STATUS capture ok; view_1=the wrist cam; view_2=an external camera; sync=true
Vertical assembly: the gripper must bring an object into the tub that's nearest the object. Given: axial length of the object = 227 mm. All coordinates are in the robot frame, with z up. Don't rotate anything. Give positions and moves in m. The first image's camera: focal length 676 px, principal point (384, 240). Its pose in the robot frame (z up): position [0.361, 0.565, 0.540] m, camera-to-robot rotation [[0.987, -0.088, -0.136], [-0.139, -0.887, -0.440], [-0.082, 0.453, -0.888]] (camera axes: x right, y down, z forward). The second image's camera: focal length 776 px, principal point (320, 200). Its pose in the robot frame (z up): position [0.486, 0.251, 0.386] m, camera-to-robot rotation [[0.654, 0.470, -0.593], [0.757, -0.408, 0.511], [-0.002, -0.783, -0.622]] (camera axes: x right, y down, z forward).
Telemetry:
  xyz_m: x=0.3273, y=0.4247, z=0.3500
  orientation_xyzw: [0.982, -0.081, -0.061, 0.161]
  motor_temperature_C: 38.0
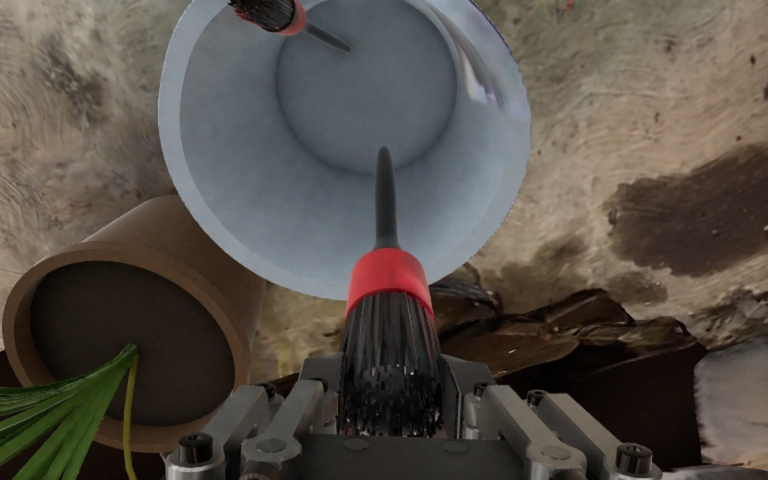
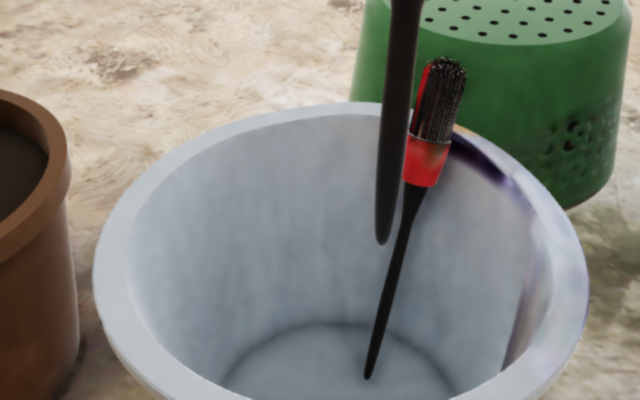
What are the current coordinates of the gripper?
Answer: x=0.3273, y=0.4247, z=0.3500
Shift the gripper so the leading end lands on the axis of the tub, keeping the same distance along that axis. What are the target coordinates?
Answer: x=0.2999, y=0.4269, z=0.3500
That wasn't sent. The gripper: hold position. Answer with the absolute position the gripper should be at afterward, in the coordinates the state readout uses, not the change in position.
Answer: x=0.3273, y=0.4247, z=0.3500
